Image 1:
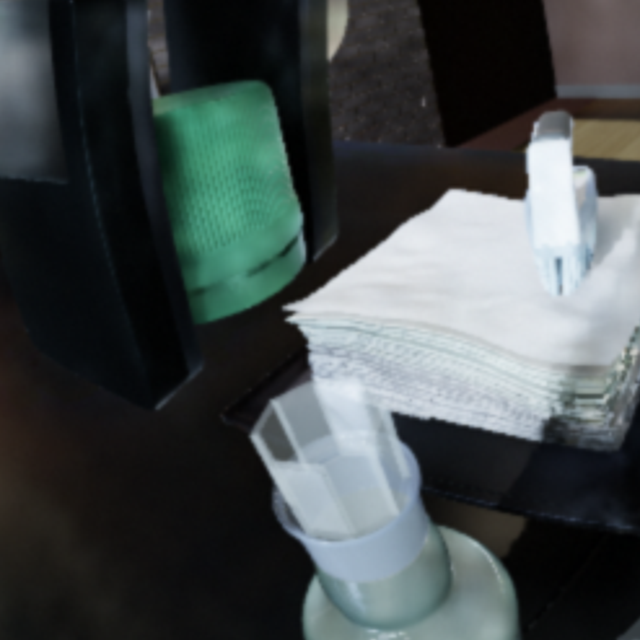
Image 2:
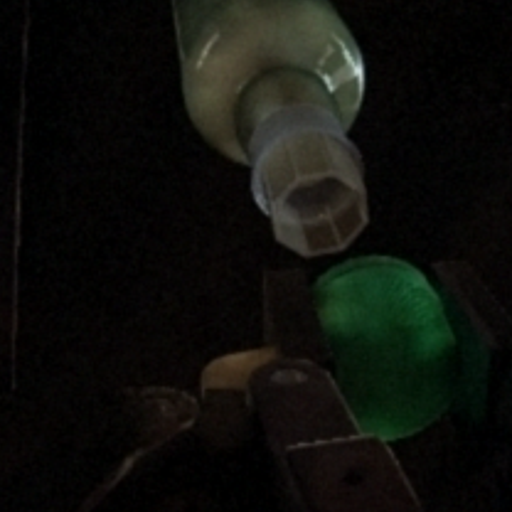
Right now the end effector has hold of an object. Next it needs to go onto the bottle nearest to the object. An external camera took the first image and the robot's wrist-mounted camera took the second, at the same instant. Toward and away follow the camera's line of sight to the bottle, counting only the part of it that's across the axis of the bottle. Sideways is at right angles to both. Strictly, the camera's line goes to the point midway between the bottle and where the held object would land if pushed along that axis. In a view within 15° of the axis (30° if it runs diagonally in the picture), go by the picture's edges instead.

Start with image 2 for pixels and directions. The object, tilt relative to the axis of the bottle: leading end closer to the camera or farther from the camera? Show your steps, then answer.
If it were straight, the object would be seen about 40° from end-on
It's seen about 36° from end-on
Its back end leans 40 - 36 = 4° closer to the camera, so its leading end points farther from the camera
Answer: farther
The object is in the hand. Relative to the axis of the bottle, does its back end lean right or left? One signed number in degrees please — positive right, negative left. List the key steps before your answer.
Leading end at x=366, y=314
20 mm back along its center line: x=389, y=383
If it were straight, that would be at x=392, y=387
The difference has a component of 1.6 px left
At about 6.13 px/mm, that's 1.6 / 6.13 = 0.3 mm
Its back end leans asin(0.3 / 20) = 1° that way, so its leading end points right
Answer: -1
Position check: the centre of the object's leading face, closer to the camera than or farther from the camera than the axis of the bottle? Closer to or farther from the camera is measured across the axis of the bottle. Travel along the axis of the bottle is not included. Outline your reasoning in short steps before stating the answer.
Image 2: leading end at x=366, y=314, bottle at x=320, y=214
Image 1: leading end at x=207, y=273, bottle at x=317, y=421
Let g be the gap along the axis, d the offset away from image 2's camera, and s the offset to the right in image 2
s ≈ 2.0 mm
In image 2 it looks 19.8 mm out along the axis: 0.54 g + 0.84 d - 0.01 s = 19.8
In image 1 it looks -6.2 mm across the axis (right is positive): -0.92 d - 0.4 s = -6.2
Solving: g = 27.6 mm, d = 5.9 mm
Answer: farther
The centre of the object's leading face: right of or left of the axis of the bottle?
right
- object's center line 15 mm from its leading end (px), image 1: x=173, y=155
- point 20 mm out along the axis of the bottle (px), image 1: x=273, y=309
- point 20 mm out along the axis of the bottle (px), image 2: x=339, y=270
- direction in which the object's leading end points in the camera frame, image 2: [-0.02, -0.44, 0.90]
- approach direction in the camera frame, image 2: [-0.06, -0.48, 0.87]
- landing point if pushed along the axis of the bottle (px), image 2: x=338, y=234
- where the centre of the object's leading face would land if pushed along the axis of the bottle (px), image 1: x=276, y=433
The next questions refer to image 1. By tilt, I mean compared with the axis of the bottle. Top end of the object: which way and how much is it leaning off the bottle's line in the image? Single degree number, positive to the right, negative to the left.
3°
